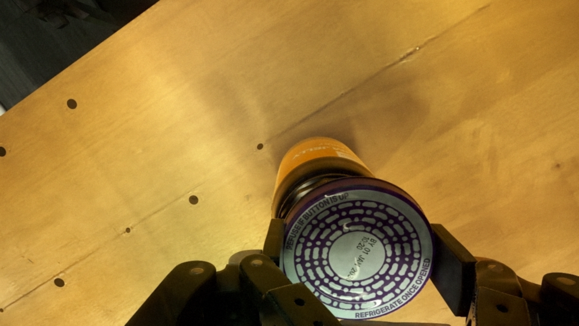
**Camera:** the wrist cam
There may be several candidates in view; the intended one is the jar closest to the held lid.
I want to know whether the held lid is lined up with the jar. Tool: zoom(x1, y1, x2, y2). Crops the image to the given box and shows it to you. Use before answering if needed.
zoom(270, 86, 510, 326)
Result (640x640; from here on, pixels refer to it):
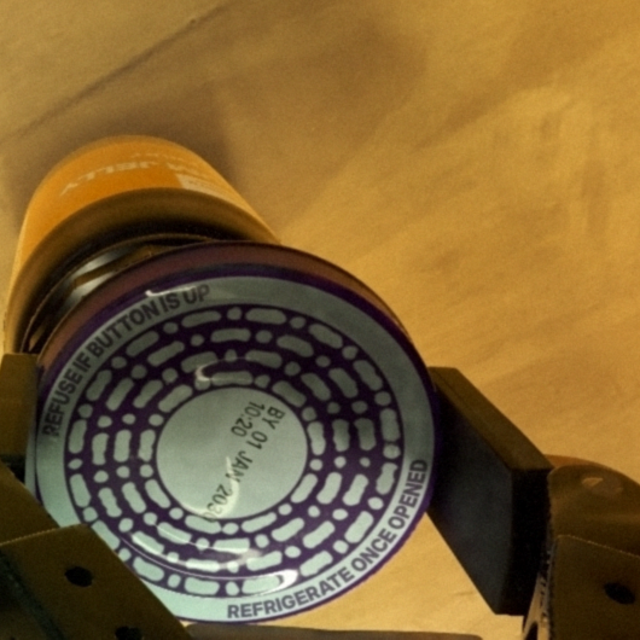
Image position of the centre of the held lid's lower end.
(223, 427)
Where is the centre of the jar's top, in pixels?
(176, 402)
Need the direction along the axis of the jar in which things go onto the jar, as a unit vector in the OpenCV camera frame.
[0.01, -0.21, 0.98]
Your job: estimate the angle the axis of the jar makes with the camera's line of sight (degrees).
25 degrees
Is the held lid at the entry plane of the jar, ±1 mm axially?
No
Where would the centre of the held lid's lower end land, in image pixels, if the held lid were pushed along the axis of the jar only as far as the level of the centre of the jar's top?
(204, 376)
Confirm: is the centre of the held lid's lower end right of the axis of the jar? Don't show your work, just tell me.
Yes
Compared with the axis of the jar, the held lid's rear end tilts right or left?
Left
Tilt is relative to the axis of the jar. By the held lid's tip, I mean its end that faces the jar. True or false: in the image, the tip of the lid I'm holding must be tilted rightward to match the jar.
False
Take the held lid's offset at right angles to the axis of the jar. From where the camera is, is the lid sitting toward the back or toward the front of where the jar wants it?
front
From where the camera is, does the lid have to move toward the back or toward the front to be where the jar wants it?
back
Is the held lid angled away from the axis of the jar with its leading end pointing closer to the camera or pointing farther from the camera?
Closer
